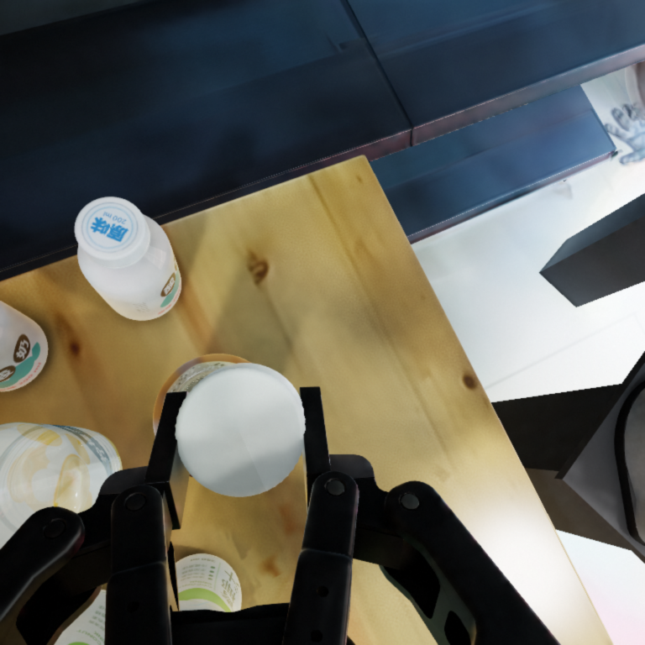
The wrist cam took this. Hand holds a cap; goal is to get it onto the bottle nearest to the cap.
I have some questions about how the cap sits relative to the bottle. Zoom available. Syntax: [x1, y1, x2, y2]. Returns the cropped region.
[150, 360, 370, 580]
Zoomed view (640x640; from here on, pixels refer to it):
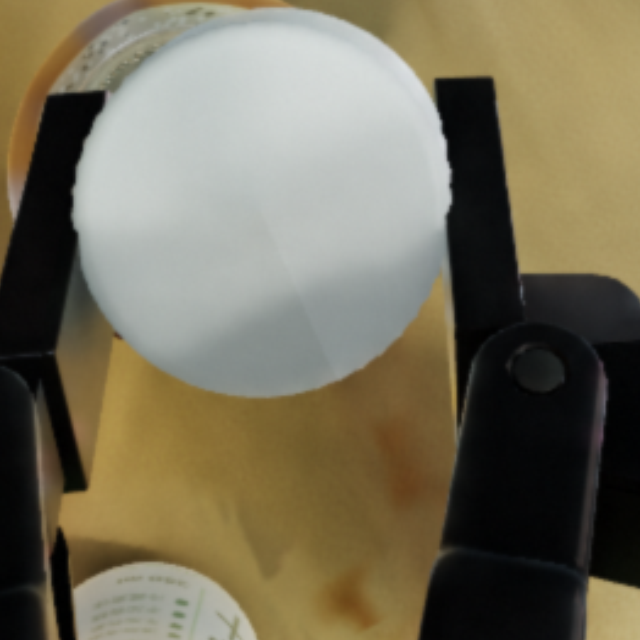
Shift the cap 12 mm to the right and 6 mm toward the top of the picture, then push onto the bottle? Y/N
No. That move goes the wrong way. Tilt the cap's upper end 6° to the right and 12° toward the top of the picture, pivoting on its lower end. Shift the cap 12 mm to the left and 6 mm toward the top of the picture. Then slide it straight on.
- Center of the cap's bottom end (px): [276, 182]
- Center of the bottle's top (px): [185, 142]
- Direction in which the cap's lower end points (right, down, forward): [-0.05, 0.01, 1.00]
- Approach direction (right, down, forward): [-0.16, 0.21, 0.96]
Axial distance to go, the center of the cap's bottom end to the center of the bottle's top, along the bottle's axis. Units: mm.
Can't tell exactly from nearly end-on: about 25 to 47 mm. A side view would help.
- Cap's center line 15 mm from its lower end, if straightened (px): [279, 178]
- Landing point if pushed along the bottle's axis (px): [269, 191]
